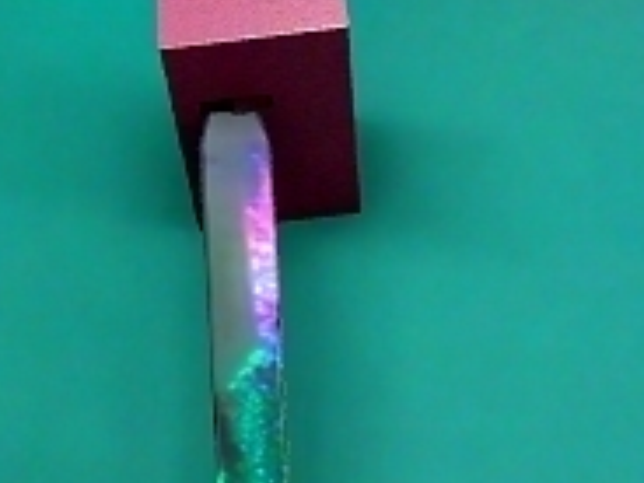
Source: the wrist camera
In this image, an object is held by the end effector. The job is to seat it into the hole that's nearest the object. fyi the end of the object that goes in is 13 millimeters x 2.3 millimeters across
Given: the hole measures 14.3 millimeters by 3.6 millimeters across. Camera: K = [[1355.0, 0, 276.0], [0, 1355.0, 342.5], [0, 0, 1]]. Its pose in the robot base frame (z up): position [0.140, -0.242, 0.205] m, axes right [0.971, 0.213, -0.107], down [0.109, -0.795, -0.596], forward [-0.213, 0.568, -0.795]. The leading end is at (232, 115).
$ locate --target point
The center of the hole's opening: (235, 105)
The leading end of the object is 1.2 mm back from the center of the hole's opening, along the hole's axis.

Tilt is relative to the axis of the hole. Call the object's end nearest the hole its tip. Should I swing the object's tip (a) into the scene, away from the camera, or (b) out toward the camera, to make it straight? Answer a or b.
a

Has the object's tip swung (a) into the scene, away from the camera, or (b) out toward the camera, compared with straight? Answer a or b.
b

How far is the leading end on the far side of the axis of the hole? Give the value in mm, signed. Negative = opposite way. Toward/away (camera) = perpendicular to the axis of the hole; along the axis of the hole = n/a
+1

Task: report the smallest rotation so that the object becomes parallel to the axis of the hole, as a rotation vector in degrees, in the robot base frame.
[-2, -1, 1]

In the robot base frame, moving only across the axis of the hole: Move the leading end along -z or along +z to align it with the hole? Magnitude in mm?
1 mm +z

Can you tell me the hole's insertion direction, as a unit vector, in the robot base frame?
[-0.28, 0.96, 0.00]

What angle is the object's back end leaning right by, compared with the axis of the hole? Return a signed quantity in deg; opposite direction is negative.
0

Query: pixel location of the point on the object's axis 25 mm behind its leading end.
(238, 219)

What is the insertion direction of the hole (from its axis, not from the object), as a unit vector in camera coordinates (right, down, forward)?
[-0.06, -0.79, 0.60]

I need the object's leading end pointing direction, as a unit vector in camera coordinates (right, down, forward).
[-0.06, -0.82, 0.57]

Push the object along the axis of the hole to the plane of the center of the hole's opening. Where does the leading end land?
(232, 111)

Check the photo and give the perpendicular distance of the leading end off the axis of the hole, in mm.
2
